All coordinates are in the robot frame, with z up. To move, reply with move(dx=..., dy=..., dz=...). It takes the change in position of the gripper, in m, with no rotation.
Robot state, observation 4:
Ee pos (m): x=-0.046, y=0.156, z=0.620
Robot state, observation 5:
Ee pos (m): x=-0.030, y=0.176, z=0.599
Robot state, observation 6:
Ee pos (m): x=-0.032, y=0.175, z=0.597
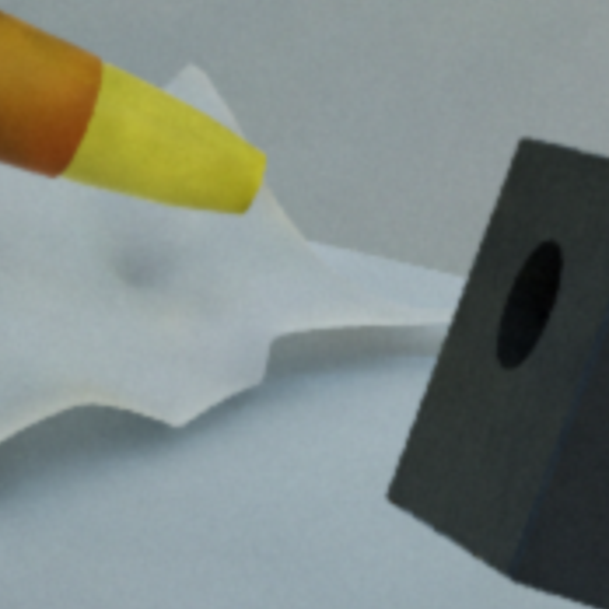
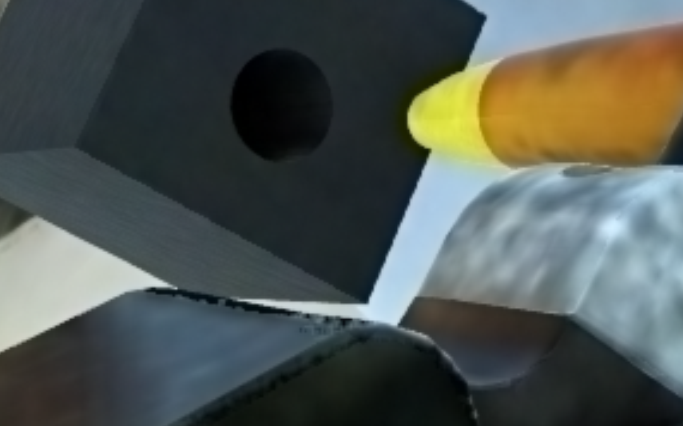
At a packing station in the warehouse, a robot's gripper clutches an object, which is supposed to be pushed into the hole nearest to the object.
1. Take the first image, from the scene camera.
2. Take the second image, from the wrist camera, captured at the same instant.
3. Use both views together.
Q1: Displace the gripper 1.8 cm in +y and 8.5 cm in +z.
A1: move(dx=0.000, dy=0.018, dz=0.085)
